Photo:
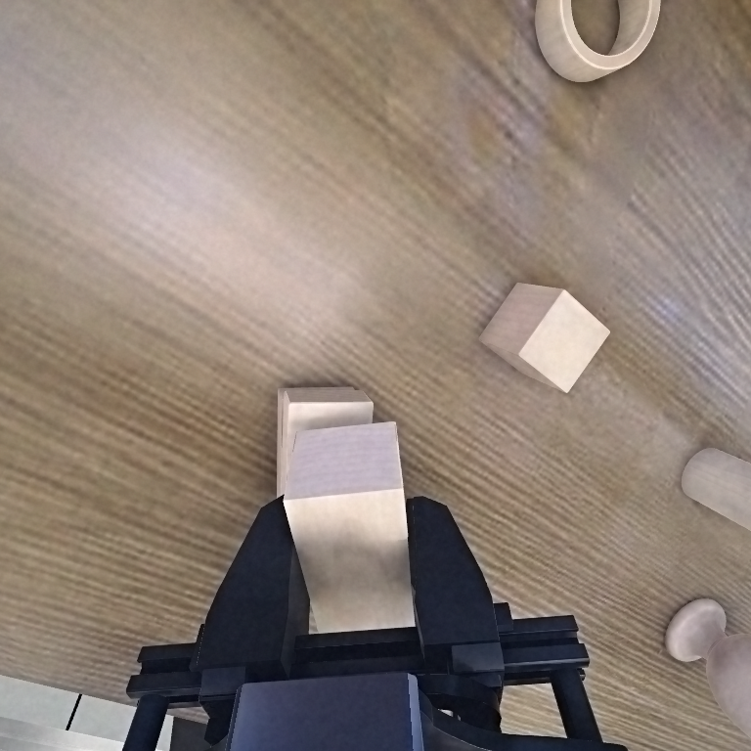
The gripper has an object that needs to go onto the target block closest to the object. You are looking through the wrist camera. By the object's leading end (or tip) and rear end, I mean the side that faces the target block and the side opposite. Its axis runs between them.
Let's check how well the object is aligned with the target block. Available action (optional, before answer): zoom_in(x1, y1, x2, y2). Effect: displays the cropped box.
zoom_in(180, 330, 500, 650)
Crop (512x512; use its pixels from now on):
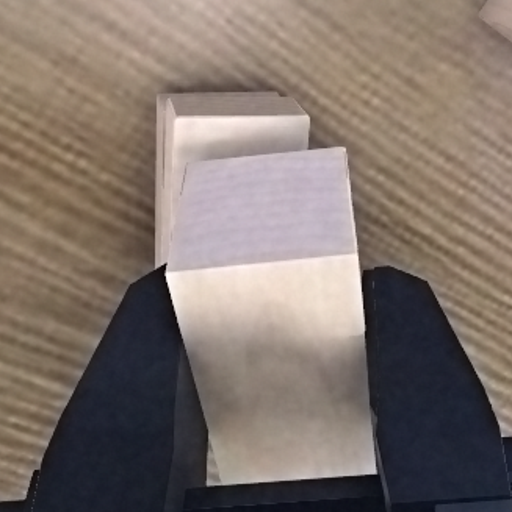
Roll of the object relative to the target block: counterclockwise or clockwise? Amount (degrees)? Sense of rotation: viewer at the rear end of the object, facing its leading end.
Counterclockwise, 13 degrees
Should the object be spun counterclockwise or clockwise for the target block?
Clockwise
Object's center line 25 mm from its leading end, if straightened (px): [320, 347]
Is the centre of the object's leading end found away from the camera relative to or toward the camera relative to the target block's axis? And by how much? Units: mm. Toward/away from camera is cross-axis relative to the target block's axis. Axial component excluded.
Away, 3.1 mm
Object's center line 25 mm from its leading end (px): [285, 379]
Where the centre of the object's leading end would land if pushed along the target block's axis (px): [271, 248]
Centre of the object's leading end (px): [285, 275]
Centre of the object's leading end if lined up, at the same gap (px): [247, 279]
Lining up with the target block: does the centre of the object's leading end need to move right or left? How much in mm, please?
Left, 7.2 mm
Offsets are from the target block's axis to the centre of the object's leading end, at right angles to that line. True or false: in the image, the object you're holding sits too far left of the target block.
False
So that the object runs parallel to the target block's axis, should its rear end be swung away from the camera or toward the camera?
Toward
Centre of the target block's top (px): [236, 251]
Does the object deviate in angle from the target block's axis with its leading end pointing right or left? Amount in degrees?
Right, 18 degrees
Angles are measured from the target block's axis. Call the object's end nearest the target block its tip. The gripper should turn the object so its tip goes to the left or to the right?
So the tip goes to the left.
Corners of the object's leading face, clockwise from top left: [185, 161], [345, 144], [367, 370], [236, 382]
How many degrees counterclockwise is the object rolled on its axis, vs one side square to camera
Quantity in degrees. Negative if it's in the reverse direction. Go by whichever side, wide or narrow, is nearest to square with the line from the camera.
7
